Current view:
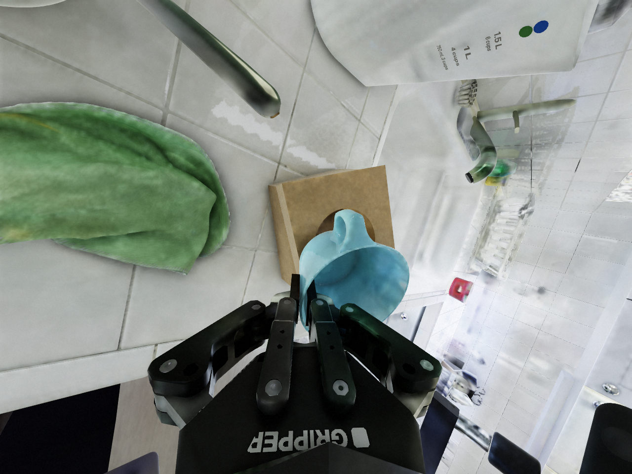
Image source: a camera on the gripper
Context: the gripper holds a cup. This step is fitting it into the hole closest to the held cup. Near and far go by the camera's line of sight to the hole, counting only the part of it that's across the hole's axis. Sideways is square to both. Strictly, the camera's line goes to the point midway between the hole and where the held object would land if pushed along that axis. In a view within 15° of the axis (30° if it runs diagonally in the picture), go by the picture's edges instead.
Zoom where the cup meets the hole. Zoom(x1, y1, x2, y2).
zoom(230, 150, 430, 350)
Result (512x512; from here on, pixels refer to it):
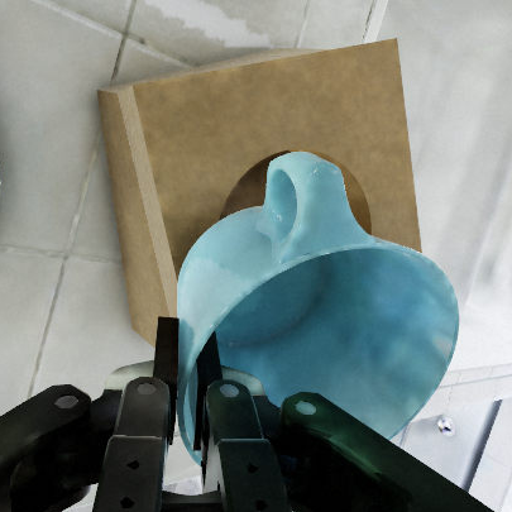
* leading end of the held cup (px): [253, 276]
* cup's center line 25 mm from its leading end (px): [277, 310]
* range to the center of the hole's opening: 23.6 cm
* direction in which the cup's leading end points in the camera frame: [-0.31, -0.44, 0.84]
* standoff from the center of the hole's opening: 9.6 mm
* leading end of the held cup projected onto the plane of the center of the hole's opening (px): [244, 271]
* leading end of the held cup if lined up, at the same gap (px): [309, 242]
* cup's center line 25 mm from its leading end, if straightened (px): [281, 291]
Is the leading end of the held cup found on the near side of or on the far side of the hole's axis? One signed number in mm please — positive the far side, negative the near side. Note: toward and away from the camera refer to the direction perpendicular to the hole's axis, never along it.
-19.1
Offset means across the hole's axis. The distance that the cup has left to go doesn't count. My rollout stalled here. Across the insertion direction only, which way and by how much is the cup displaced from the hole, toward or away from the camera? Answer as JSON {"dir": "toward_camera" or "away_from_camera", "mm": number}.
{"dir": "toward_camera", "mm": 19.1}
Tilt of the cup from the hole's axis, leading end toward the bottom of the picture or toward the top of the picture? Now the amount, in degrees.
17 degrees up
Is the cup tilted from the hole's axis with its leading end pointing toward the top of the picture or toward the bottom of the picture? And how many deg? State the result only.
17 degrees up
